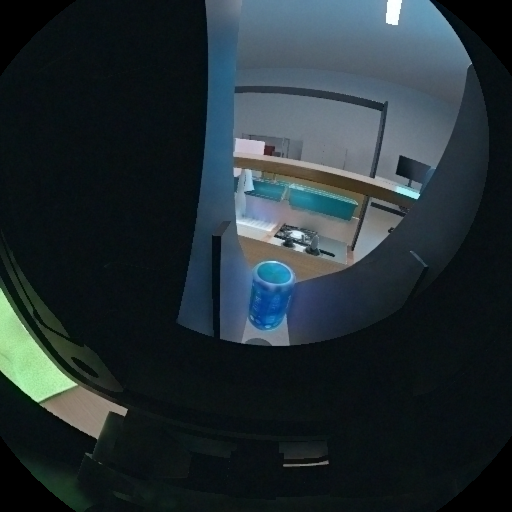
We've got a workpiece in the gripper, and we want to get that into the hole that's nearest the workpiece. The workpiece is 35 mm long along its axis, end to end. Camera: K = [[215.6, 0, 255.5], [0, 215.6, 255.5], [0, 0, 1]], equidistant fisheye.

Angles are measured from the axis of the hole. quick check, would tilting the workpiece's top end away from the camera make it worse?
no
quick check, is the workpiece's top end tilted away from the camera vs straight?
no
